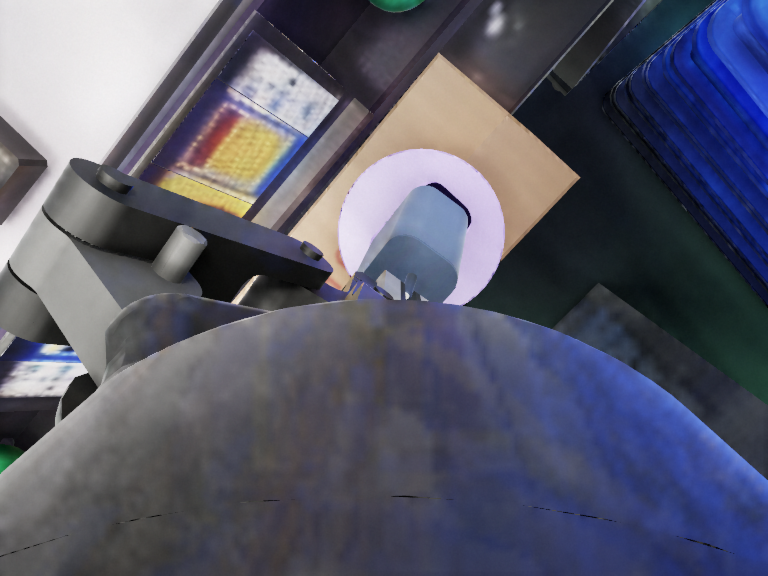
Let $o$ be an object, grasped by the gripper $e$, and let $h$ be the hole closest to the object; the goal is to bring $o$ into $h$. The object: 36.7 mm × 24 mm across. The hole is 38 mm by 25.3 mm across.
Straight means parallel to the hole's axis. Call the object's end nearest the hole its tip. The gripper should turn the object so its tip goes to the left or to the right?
So the tip goes to the left.

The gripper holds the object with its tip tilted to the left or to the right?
The tip is tilted to the right.

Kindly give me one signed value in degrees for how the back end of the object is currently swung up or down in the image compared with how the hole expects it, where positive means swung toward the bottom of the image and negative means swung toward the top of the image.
+18°

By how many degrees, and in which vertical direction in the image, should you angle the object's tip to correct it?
18° down

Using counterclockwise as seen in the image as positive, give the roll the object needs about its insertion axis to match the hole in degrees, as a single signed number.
-4

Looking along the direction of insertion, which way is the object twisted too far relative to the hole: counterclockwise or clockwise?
counterclockwise

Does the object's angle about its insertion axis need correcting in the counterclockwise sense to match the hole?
No.
